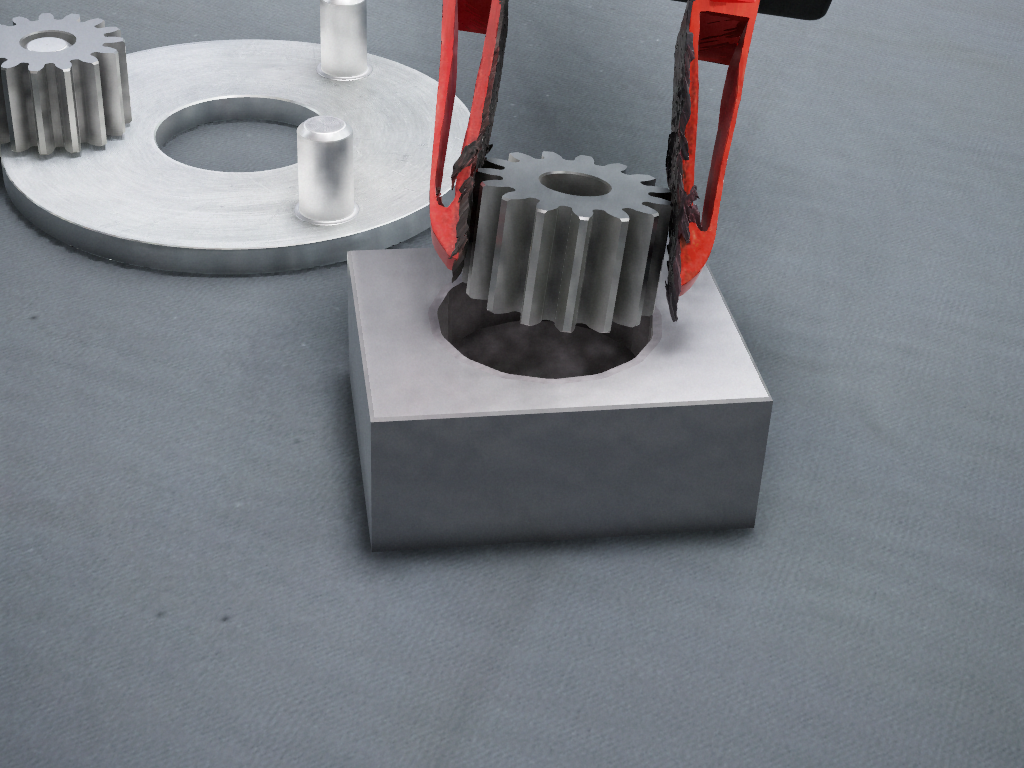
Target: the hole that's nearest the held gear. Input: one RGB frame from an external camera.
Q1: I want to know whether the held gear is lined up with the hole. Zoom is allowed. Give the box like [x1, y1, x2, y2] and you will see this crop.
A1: [390, 130, 780, 520]
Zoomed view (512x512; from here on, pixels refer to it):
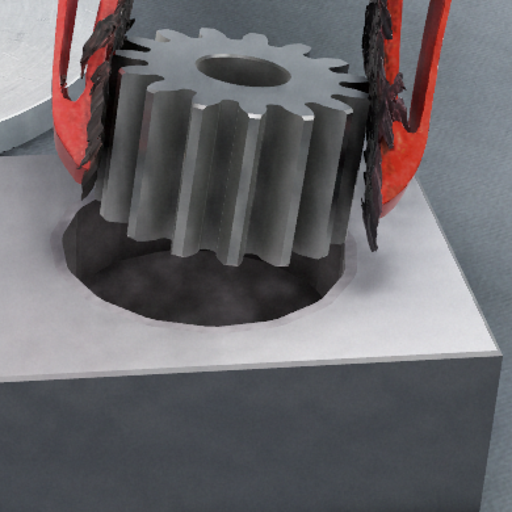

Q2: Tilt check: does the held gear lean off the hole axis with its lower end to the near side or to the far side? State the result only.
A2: Near side

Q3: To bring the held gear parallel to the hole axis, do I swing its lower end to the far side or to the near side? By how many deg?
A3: 9° to the far side

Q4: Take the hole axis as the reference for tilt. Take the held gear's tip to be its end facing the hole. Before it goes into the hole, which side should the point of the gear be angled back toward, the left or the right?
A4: It should be angled back toward the right.

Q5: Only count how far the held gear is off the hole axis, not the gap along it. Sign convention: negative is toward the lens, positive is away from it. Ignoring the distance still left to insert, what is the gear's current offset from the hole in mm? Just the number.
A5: 3

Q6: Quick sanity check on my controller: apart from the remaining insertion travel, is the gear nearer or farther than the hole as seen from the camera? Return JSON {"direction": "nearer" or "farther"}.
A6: {"direction": "farther"}

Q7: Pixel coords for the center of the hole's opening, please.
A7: (204, 247)

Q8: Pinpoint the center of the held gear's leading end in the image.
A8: (220, 215)

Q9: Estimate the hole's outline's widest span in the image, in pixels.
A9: 282

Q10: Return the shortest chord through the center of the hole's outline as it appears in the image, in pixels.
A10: 149

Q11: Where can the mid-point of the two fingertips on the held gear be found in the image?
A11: (224, 190)

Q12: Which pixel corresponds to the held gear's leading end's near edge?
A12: (219, 265)

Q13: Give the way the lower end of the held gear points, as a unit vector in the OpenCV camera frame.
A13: [-0.13, 0.90, 0.42]

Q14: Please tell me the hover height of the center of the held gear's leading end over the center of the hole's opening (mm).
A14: 4

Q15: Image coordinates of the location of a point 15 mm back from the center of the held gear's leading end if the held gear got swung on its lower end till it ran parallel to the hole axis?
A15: (225, 135)

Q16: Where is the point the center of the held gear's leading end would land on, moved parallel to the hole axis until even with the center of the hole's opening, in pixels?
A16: (219, 237)

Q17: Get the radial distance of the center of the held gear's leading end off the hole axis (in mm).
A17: 4
